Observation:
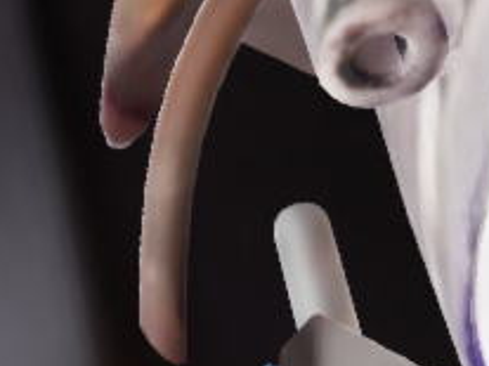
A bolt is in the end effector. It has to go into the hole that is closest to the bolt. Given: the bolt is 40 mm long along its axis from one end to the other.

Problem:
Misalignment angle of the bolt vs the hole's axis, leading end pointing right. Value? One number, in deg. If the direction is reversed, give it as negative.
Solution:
1

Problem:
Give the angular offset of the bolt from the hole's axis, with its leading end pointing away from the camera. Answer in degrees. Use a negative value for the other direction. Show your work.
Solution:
Leading end at [300, 221]
10 mm back along its center line: [316, 282]
If it were straight, that would be at [320, 290]
The difference has a component of 8.3 px closer to the camera
At about 6.31 px/mm, that's 8.3 / 6.31 = 1.3 mm
Its tail end leans asin(1.3 / 10) = 7° that way, so its leading end points farther from the camera
Answer: 7

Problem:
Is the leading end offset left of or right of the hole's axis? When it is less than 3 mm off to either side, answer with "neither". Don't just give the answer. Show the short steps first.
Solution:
Leading end at [300, 221], hole at [384, 59]
Gap along the axis ≈ 16.0 mm
Pushed straight in, it lands at [269, 119]
Its miss has a component of 127.3 px left
Scale that way ≈ 9.12 px/mm
Offset = 127.3 / 9.12 = 14.0 mm
Answer: left

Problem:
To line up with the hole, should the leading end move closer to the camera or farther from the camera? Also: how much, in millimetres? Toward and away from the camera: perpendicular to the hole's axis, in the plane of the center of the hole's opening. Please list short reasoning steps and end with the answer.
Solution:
Leading end at [300, 221], hole at [384, 59]
Gap along the axis ≈ 16.0 mm
Pushed straight in, it lands at [269, 119]
Its miss has a component of 20.1 px farther from the camera
Scale that way ≈ 6.58 px/mm
Offset = 20.1 / 6.58 = 3.1 mm
Answer: closer, 3.1 mm

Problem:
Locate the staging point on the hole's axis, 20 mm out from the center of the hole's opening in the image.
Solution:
[429, 187]

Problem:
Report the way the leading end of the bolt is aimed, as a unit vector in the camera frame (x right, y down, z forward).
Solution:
[-0.14, -0.71, 0.69]
